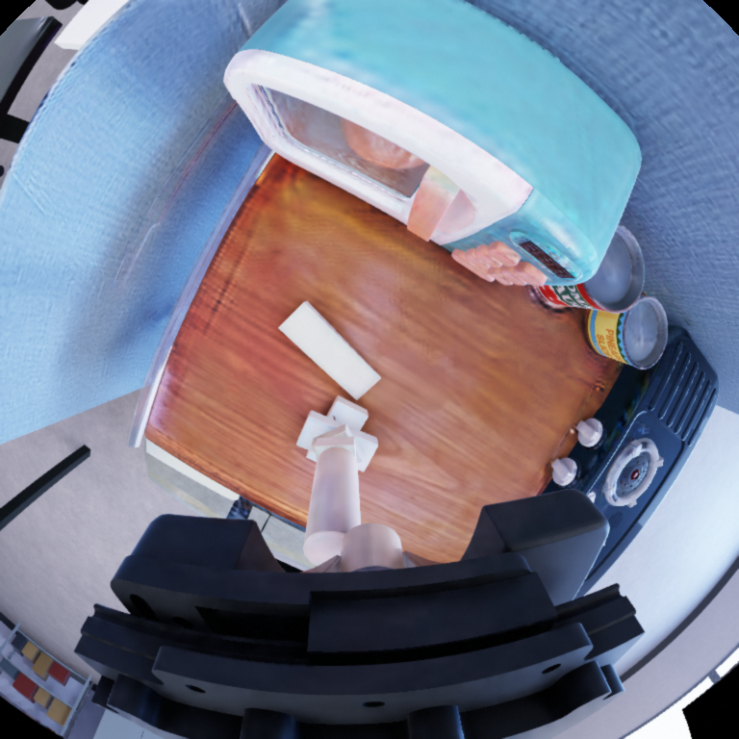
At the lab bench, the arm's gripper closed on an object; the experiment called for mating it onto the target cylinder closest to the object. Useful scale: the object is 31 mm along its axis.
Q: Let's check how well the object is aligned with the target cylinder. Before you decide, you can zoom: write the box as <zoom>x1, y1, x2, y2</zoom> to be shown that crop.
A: <zoom>240, 450, 450, 660</zoom>
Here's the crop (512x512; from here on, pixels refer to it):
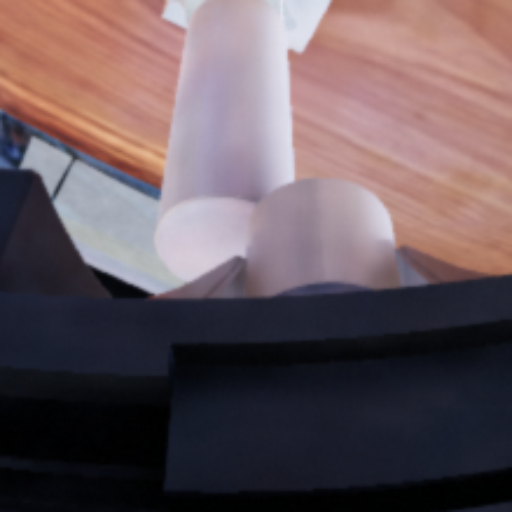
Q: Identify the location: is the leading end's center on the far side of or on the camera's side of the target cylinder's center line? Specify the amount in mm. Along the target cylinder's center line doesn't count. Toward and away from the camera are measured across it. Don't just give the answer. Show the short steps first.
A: Leading end at [319, 231], target cylinder at [226, 248]
Gap along the axis ≈ 1.9 mm
Pushed straight on, it lands at [318, 225]
Its miss has a component of 23.6 px towards the camera
Scale that way ≈ 3.35 px/mm
Offset = 23.6 / 3.35 = 7.0 mm
Answer: 7.0 mm to the camera's side
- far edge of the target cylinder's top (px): [228, 295]
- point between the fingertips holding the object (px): [316, 269]
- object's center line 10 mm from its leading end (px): [320, 263]
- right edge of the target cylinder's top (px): [298, 249]
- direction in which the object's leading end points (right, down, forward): [-0.03, -0.18, 0.98]
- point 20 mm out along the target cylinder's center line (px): [221, 318]
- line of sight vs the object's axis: 40°
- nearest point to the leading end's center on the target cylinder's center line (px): [225, 254]
